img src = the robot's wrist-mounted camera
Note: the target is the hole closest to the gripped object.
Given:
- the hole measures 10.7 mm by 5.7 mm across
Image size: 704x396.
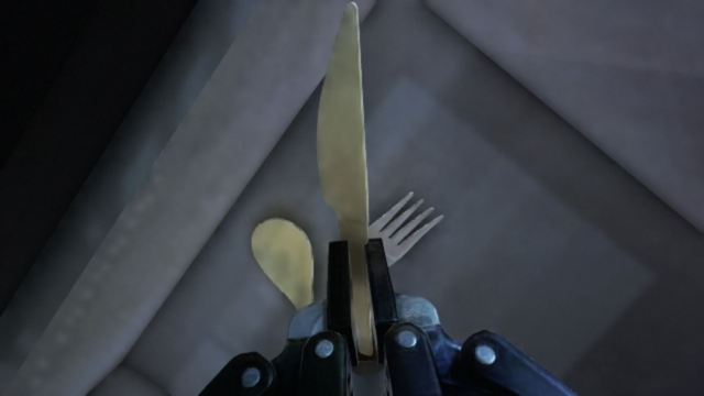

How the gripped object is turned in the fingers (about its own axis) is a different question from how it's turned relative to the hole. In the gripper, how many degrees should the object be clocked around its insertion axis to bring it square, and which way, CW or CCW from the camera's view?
23° CCW
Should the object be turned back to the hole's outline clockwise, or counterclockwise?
counterclockwise
